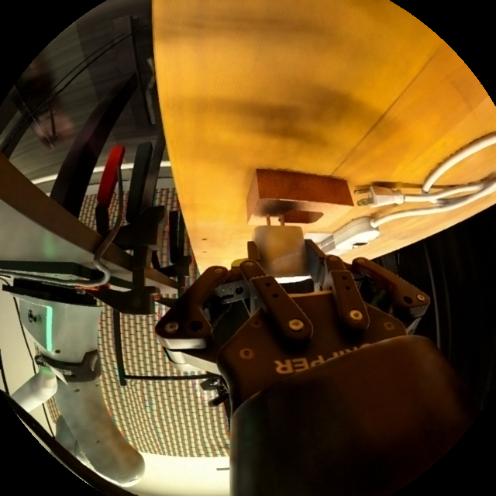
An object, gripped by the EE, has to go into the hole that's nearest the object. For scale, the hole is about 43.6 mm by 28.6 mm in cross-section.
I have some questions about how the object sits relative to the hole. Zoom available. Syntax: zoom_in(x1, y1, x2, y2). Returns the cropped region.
zoom_in(180, 160, 380, 360)
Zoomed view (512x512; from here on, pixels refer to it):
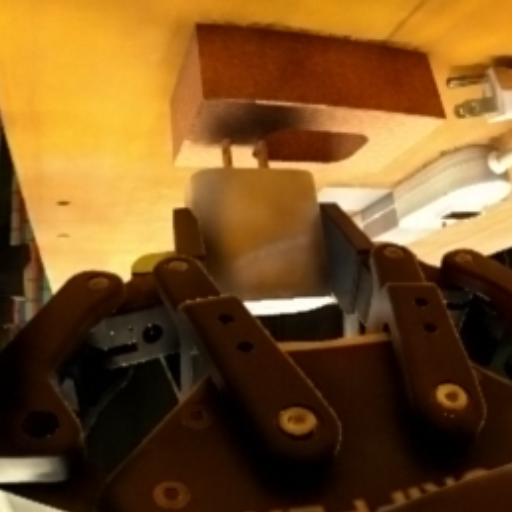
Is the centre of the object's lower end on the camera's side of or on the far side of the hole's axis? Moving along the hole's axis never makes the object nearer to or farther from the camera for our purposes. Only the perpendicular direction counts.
camera's side
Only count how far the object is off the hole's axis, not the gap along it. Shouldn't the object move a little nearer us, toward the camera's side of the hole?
No
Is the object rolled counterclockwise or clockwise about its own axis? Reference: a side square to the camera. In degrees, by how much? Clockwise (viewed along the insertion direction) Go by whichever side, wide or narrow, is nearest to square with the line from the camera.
21.0° clockwise
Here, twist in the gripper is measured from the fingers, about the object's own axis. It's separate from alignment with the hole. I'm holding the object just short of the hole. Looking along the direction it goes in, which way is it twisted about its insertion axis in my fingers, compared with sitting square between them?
Clockwise
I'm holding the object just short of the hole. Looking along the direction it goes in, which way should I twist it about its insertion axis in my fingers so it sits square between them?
Counterclockwise
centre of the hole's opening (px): (310, 147)
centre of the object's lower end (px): (242, 141)
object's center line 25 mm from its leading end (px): (251, 209)
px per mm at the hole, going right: 2.6
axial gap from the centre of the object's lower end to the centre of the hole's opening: 3.4 mm
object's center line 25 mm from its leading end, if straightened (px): (250, 210)
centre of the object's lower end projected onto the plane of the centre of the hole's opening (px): (241, 132)
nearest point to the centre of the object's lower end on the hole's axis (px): (312, 155)
